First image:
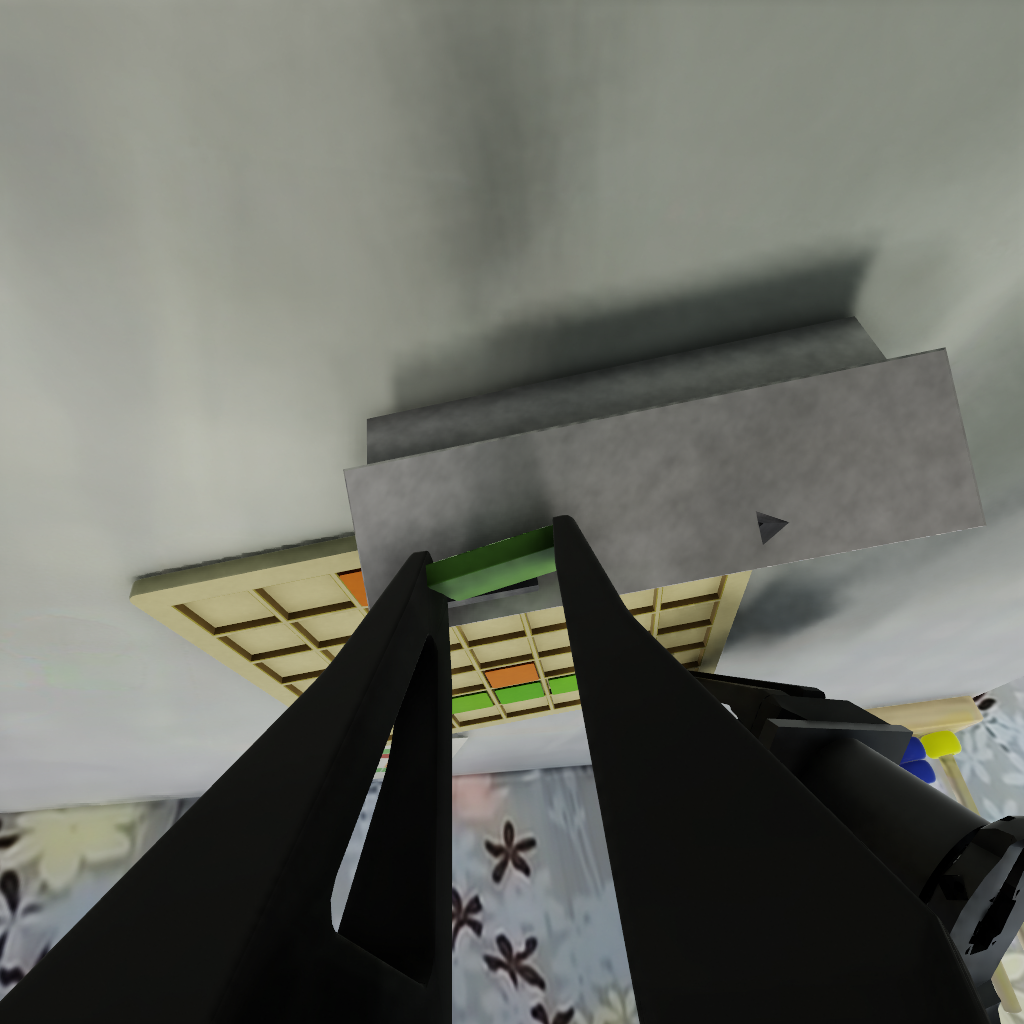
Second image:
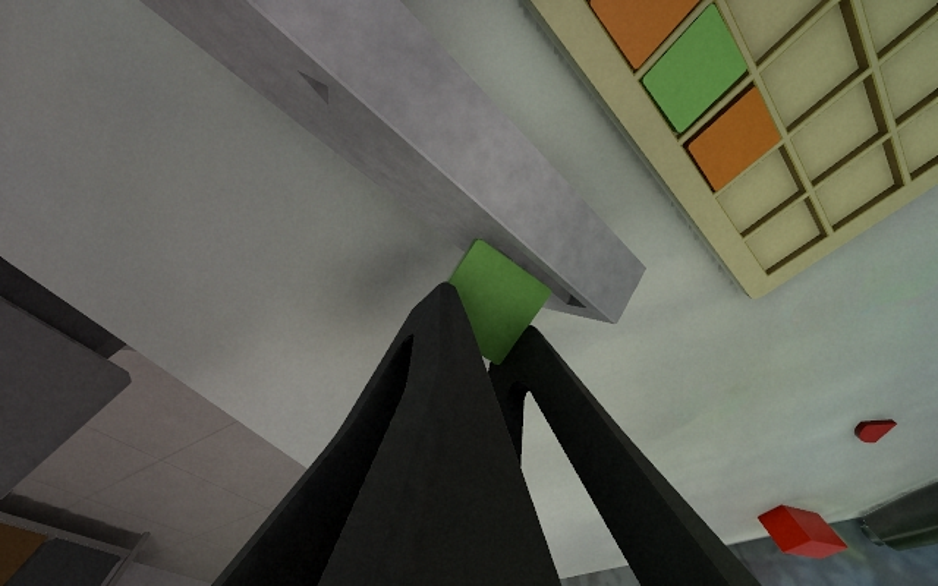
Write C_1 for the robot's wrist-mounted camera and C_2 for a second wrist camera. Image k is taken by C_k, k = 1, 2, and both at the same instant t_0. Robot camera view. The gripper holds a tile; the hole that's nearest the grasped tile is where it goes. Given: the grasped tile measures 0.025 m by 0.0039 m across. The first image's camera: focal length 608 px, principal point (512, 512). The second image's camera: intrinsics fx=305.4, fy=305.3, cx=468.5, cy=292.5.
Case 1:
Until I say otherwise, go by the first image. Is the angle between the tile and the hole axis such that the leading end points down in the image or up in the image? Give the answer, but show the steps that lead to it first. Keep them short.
Leading end at (511, 575)
20 mm back along its center line: (495, 560)
If it were straight, that would be at (505, 583)
The difference has a component of 23.1 px up in the image
At about 5.61 px/mm, that's 23.1 / 5.61 = 4.1 mm
Its back end leans asin(4.1 / 20) = 12° that way, so its leading end points down in the image
So: Down
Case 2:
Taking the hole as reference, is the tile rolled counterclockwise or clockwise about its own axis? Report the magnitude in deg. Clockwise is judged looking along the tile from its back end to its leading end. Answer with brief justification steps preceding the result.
Across its leading end, its midline runs from (455, 593) to (567, 557)
Matched to the hole, that would run from (454, 586) to (569, 564)
So it's rolled about 7° counterclockwise
So: Counterclockwise, 7 deg
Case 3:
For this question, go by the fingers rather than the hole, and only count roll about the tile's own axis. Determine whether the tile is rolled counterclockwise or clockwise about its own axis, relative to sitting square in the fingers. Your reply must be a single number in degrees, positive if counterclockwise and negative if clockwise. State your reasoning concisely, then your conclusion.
Across its leading end, its midline runs from (455, 593) to (567, 557)
Square in the fingers, that would run from (453, 584) to (570, 566)
So it's rolled about 9° counterclockwise
So: +9
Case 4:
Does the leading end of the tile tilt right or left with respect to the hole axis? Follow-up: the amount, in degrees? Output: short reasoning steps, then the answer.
Leading end at (511, 575)
20 mm back along its center line: (495, 560)
If it were straight, that would be at (505, 583)
The difference has a component of 10.5 px left
At about 5.58 px/mm, that's 10.5 / 5.58 = 1.9 mm
Its back end leans asin(1.9 / 20) = 5° that way, so its leading end points right
So: Right, 5 deg
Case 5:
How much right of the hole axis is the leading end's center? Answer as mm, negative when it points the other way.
+9.4
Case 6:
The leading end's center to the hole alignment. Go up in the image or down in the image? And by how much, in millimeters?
Down, 2.0 mm
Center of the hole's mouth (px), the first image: (468, 584)
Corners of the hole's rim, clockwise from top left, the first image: (397, 577), (532, 551), (539, 590), (404, 616)
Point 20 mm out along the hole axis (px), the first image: (454, 593)
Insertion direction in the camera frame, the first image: [0.05, 0.03, 1.00]
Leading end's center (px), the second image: (515, 263)
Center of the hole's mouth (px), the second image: (543, 278)
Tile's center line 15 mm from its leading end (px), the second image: (482, 311)
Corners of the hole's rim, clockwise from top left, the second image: (496, 246), (514, 245), (588, 308), (566, 304)
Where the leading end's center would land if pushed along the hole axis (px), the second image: (519, 258)
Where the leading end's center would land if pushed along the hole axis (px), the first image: (511, 574)
